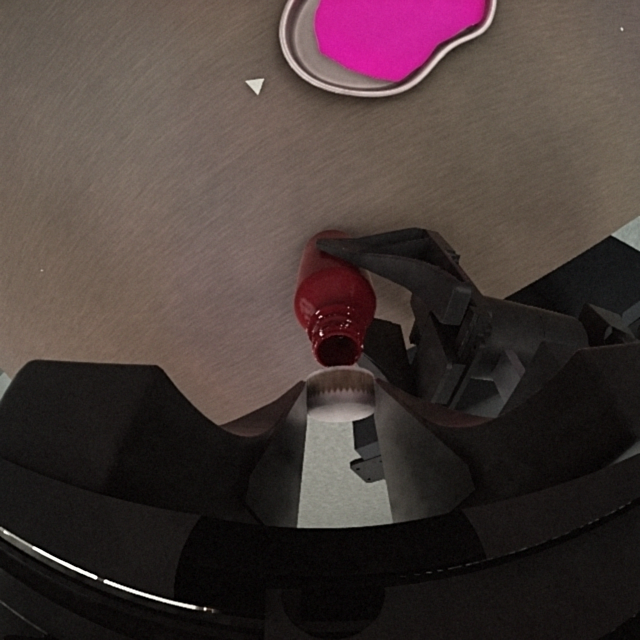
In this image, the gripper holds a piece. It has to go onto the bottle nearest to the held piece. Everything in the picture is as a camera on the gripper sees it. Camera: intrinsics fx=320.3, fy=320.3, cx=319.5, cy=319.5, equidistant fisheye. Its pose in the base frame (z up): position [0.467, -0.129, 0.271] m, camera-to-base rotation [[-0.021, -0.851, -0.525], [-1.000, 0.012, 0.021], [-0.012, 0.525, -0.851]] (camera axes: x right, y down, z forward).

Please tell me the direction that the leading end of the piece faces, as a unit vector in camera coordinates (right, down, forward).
[-0.03, -0.83, 0.56]
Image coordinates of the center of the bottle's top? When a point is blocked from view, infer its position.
(338, 352)
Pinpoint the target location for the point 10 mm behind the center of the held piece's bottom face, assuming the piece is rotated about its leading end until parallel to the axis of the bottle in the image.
(340, 396)
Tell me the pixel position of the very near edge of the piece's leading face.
(339, 365)
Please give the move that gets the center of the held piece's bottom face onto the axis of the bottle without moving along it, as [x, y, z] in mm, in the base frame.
[-5.2, -0.2, 0.0]
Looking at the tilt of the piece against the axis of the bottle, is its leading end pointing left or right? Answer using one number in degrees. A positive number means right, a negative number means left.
-0.4
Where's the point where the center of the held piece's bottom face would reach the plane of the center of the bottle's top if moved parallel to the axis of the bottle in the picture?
(337, 343)
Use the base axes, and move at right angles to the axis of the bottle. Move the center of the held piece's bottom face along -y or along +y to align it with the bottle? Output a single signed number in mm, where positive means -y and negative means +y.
0
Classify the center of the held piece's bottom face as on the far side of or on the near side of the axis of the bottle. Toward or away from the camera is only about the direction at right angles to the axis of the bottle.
Near side
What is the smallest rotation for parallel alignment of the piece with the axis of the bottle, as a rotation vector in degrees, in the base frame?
[-2, 24, 0]
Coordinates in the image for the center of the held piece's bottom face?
(339, 380)
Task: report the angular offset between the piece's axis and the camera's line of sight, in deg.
67.0
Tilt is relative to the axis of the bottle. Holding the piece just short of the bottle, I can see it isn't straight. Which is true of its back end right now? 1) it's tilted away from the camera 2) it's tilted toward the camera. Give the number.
1
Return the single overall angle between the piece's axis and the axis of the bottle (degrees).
24.5
